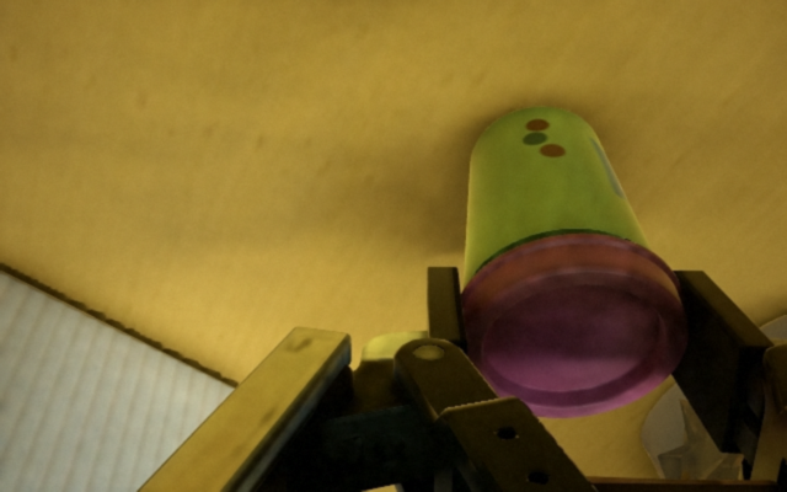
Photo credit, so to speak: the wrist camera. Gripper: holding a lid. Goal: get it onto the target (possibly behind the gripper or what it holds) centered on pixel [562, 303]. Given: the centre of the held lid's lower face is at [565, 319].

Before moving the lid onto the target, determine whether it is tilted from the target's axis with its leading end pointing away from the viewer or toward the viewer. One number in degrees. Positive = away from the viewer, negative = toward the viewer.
1.1
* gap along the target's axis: 0.63 cm
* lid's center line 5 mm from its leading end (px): [569, 336]
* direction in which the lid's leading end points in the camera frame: [0.02, -0.65, 0.76]
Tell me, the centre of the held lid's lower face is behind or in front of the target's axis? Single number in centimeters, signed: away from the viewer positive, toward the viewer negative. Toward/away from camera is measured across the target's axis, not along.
-0.18
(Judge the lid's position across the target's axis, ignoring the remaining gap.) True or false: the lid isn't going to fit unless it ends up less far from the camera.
False
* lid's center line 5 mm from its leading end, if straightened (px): [569, 336]
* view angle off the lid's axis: 47.5 deg
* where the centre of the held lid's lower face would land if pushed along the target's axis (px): [561, 298]
